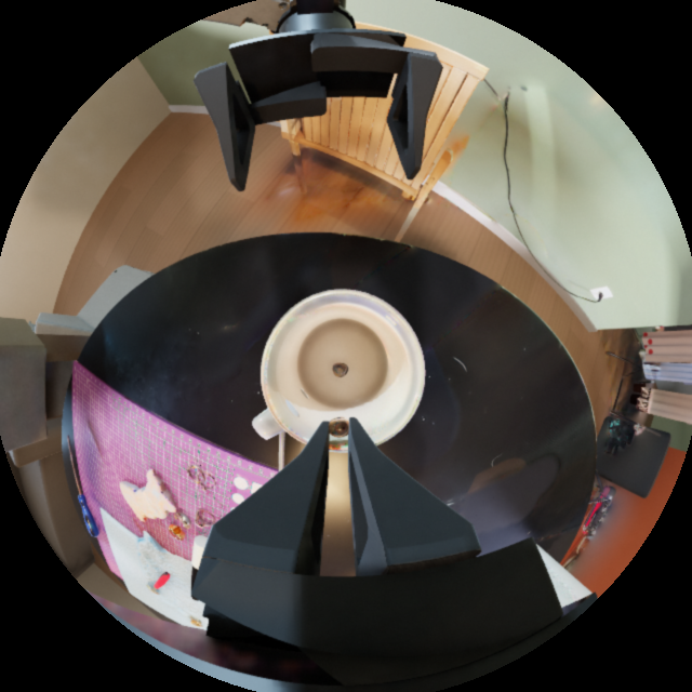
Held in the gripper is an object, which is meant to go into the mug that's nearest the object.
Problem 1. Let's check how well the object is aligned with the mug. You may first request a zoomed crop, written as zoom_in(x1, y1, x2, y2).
zoom_in(190, 270, 550, 630)
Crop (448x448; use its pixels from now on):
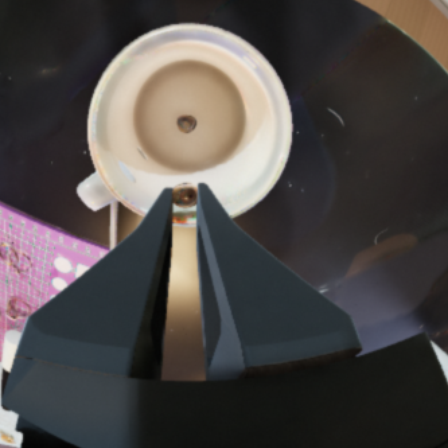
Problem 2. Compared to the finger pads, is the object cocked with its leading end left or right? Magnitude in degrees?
Can't tell exactly from this view: somewhere between 39.0° left and 13.0° right. A closer look or another angle would help.
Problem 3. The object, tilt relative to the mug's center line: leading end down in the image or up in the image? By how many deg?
Can't tell exactly from this view: somewhere between 41.0° up and 12.0° down. A closer look or another angle would help.
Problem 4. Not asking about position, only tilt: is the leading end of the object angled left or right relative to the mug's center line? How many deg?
Can't tell exactly from this view: somewhere between 18.0° left and 34.0° right. A closer look or another angle would help.
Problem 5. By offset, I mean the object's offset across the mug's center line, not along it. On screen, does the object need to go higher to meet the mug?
Yes
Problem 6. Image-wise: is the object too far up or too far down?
Too far down
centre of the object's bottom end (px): [185, 193]
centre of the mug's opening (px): [187, 131]
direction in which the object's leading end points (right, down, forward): [-0.05, -0.40, 0.91]
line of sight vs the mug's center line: 7.3°
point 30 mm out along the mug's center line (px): [189, 145]
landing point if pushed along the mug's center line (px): [185, 191]
